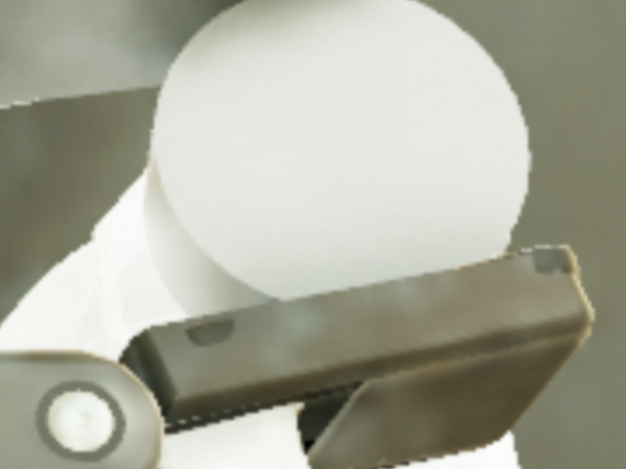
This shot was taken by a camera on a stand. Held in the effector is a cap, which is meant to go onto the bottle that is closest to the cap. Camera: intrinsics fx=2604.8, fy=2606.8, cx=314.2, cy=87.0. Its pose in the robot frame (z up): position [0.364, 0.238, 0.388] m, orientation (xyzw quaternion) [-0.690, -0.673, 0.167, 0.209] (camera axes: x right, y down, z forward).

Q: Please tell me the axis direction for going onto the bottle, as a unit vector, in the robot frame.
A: [0.00, 0.00, -1.00]

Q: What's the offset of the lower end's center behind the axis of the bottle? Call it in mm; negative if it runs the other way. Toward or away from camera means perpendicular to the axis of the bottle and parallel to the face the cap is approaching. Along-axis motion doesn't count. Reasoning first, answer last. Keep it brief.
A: Lower end at (323, 213), bottle at (240, 264)
Gap along the axis ≈ 2.4 mm
Pushed straight on, it lands at (321, 227)
Its miss has a component of 43.5 px away from the viewer
Scale that way ≈ 10.81 px/mm
Offset = 43.5 / 10.81 = 4.0 mm
Answer: 4.0

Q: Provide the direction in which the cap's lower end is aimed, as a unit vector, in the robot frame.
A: [-0.01, -0.08, -1.00]

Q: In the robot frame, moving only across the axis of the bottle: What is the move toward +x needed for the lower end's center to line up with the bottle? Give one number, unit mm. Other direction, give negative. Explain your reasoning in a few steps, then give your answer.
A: Move to the right ≈ -6.4 mm, along [0.11, 0.99, 0.00]
Move away from the viewer ≈ -4.0 mm, along [-0.99, 0.11, 0.00]
x: -6.4 × 0.11 + -4.0 × -0.99 = 3.3 mm
Answer: 3.3

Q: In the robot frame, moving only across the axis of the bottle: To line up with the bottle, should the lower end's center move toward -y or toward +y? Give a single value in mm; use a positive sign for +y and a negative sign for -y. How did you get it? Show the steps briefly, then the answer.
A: Move to the right ≈ -6.4 mm, along [0.11, 0.99, 0.00]
Move away from the viewer ≈ -4.0 mm, along [-0.99, 0.11, 0.00]
y: -6.4 × 0.99 + -4.0 × 0.11 = -6.8 mm
Answer: -6.8

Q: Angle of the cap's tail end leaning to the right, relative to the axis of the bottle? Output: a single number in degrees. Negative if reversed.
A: 4

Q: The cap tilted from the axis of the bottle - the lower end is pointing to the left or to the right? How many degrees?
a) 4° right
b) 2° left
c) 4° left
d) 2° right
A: c
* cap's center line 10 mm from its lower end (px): (340, 154)
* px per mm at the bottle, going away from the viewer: 10.9
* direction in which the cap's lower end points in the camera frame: [-0.13, 0.51, 0.85]
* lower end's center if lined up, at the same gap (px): (240, 250)
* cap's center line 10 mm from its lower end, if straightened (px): (330, 153)
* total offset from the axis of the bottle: 7.6 mm
